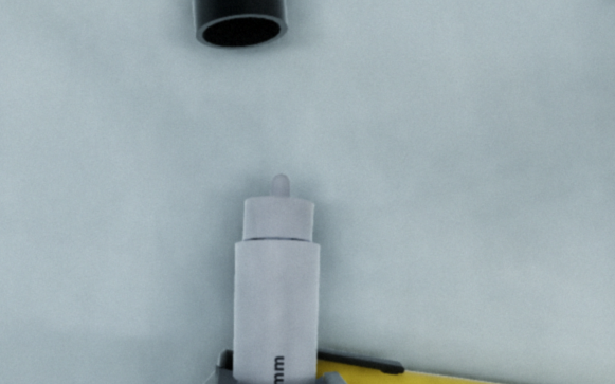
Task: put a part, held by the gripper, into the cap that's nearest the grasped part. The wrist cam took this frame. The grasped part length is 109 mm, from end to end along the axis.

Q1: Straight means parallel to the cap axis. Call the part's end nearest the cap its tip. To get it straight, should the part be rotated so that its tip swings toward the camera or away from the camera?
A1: Toward the camera
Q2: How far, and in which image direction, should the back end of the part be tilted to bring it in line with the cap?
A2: 6.3° to the right
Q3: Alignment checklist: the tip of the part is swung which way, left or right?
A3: right
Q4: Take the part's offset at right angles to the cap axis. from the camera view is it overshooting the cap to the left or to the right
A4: to the right
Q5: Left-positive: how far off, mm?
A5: -4.9 mm
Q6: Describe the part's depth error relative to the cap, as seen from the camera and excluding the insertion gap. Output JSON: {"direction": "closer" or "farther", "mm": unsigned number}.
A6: {"direction": "farther", "mm": 1.6}
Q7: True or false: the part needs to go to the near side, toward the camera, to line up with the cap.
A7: True
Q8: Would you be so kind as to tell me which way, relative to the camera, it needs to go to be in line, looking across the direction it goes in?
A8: Toward the camera
